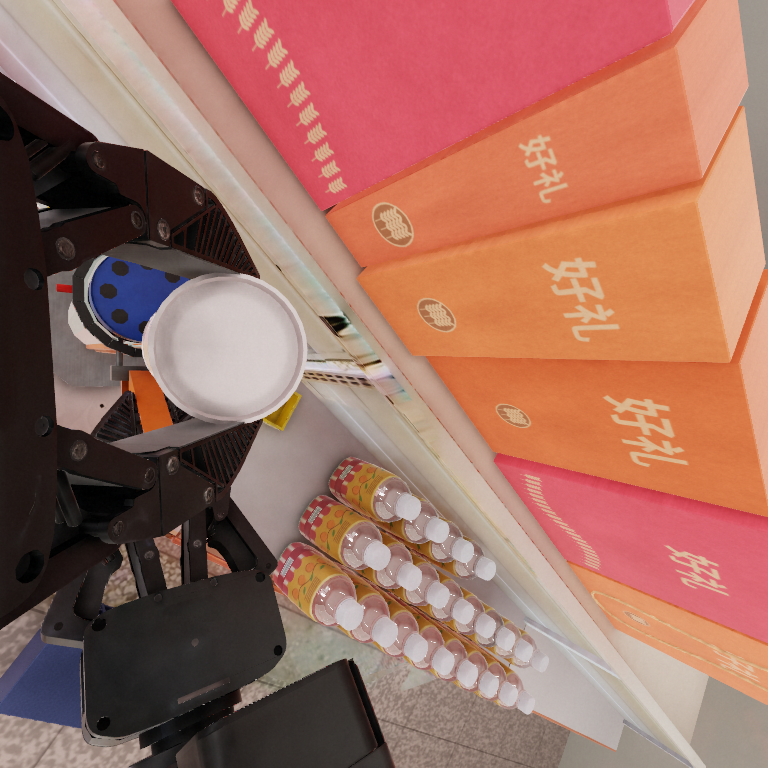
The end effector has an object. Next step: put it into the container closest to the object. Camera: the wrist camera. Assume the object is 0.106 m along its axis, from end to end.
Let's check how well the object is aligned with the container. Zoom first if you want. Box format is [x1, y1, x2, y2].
[0, 160, 370, 530]
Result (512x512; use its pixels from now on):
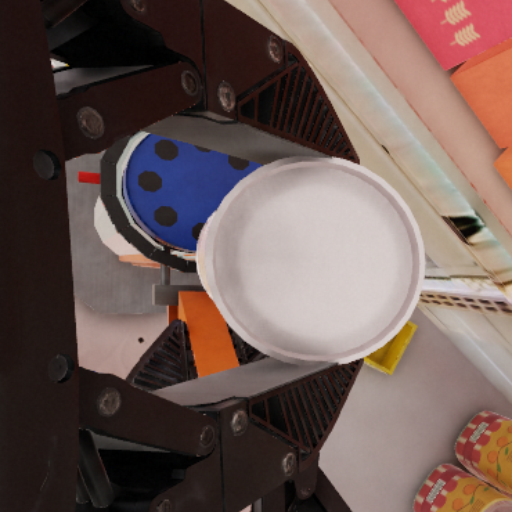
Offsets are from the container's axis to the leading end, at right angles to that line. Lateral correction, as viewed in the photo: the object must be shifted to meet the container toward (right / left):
Left
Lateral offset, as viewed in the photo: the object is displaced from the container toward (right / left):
Right
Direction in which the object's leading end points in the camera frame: [-0.51, -0.08, 0.85]
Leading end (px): [274, 259]
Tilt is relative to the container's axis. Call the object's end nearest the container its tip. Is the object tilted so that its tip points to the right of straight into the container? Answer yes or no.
yes
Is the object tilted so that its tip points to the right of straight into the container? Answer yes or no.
yes
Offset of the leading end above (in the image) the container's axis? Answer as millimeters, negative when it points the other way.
-32
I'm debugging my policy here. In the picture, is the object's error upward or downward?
Downward
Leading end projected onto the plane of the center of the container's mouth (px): [257, 259]
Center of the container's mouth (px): [204, 189]
